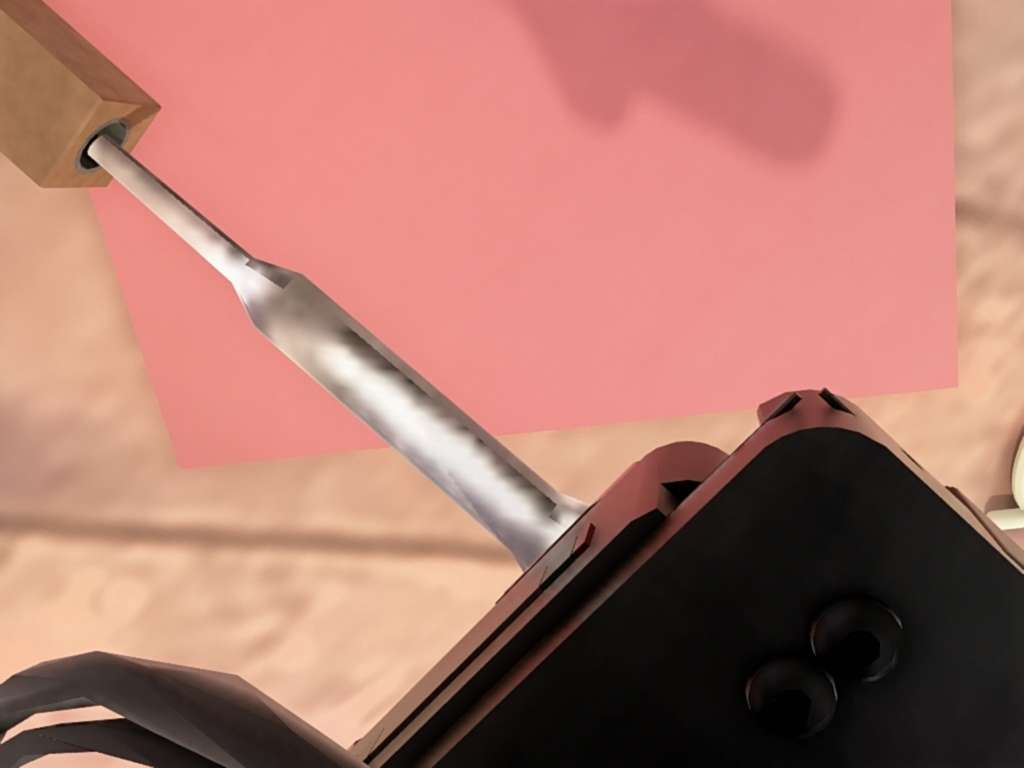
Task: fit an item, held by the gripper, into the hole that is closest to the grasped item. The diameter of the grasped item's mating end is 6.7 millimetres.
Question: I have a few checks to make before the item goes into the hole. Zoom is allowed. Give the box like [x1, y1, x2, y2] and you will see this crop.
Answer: [0, 30, 270, 300]
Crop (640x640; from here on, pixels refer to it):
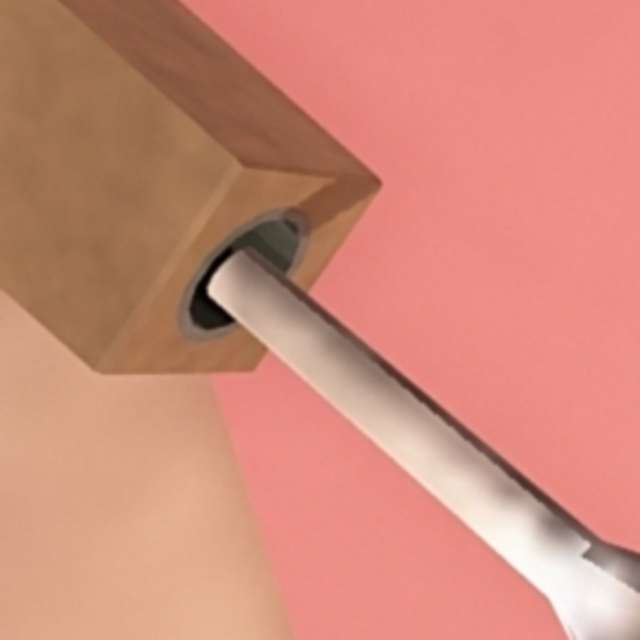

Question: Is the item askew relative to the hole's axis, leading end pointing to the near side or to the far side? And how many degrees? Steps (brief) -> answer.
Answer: If it were straight, the item would be seen about 65° from end-on
It's seen about 72° from end-on
Its rear end leans 72 - 65 = 7° to the far side, so its leading end points to the near side
So: Near side, 7°

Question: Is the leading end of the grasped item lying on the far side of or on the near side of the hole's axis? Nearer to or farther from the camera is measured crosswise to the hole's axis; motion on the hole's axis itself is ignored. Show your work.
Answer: Leading end at (231, 271), hole at (245, 274)
Gap along the axis ≈ 0.4 mm
Pushed straight in, it lands at (226, 267)
Its miss has a component of 18.8 px to the near side
Scale that way ≈ 7.15 px/mm
Offset = 18.8 / 7.15 = 2.6 mm
So: Near side
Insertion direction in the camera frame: [-0.75, -0.66, 0.01]
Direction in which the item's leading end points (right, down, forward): [-0.75, -0.66, -0.11]
